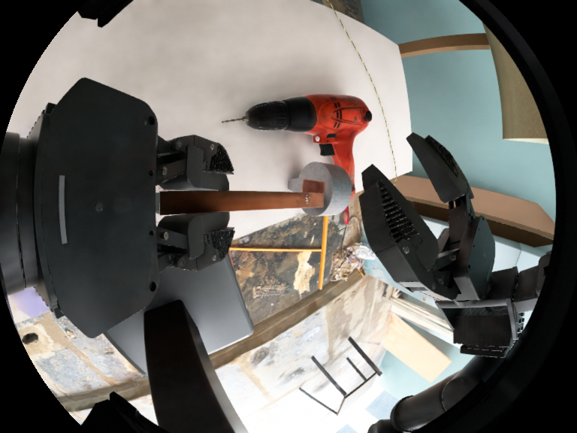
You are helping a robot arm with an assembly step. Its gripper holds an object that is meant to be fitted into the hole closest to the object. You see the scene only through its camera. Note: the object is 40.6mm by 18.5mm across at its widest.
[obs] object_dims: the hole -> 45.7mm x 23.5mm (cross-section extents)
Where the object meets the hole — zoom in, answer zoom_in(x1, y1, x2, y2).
zoom_in(210, 140, 360, 290)
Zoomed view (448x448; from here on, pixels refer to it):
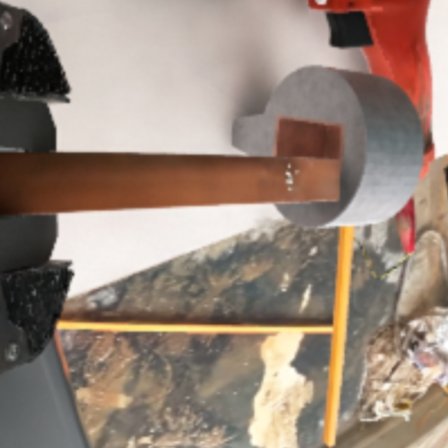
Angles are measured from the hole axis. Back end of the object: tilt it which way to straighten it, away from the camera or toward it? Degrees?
Away from the camera, 8.7°
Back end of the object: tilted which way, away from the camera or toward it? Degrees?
Toward the camera, 8.7°
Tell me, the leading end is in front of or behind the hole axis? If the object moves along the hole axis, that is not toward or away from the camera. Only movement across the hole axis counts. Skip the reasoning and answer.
in front
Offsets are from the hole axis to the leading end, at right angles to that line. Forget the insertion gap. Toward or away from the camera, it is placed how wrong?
Too much toward the camera
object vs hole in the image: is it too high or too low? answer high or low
low
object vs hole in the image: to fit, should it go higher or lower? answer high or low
high
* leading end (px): [305, 178]
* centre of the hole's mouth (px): [306, 146]
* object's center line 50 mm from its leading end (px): [224, 178]
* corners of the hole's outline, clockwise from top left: [279, 117], [342, 127], [336, 178], [274, 163]
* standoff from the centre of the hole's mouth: 6 mm
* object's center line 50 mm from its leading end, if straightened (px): [213, 178]
